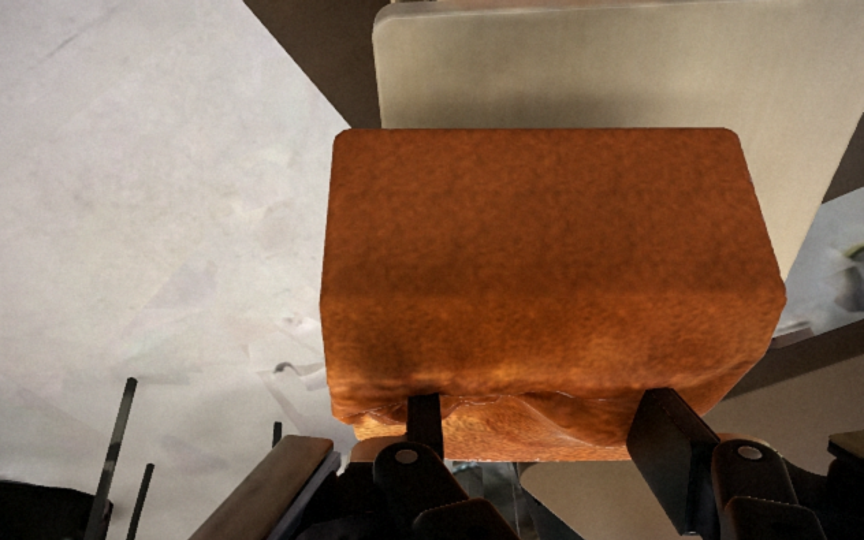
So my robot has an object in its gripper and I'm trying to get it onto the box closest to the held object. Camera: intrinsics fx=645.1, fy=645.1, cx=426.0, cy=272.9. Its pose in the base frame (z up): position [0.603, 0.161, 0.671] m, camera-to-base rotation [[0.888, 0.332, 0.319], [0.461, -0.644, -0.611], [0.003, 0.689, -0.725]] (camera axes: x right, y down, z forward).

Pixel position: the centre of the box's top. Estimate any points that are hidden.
[603, 223]
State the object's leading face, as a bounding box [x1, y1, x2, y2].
[336, 121, 734, 313]
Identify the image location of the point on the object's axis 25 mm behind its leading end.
[515, 308]
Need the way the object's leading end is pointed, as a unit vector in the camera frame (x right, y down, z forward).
[-0.01, -0.87, 0.49]
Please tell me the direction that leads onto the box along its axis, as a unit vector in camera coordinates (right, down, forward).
[0.00, -0.69, 0.72]
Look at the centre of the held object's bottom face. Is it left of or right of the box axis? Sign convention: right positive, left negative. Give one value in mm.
-31.3
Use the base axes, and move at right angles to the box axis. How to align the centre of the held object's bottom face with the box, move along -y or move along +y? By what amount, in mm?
9.5 mm +y
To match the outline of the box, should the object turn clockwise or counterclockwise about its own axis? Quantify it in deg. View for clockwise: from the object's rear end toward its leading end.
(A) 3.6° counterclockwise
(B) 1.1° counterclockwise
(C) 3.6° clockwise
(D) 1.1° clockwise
A
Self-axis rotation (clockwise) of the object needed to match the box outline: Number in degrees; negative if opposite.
-3.6
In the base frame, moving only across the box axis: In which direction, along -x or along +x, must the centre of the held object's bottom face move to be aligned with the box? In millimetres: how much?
34.9 mm +x
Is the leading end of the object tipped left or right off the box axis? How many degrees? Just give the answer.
4.5° right
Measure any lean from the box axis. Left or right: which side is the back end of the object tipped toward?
Left
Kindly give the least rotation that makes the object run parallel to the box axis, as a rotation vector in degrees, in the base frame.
[-15, -8, 0]
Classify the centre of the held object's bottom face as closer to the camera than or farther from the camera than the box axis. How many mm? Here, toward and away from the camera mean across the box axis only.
18.1 mm closer
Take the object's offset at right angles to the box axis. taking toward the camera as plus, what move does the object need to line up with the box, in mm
-18.1 mm
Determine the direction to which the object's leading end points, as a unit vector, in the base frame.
[-0.14, 0.25, -0.96]
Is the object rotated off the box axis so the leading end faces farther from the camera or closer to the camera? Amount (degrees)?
16.4° closer
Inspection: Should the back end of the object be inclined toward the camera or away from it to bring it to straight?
The back end should be inclined 16.4° toward the camera.
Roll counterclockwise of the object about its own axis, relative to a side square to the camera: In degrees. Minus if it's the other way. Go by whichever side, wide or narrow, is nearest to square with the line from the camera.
-10.2
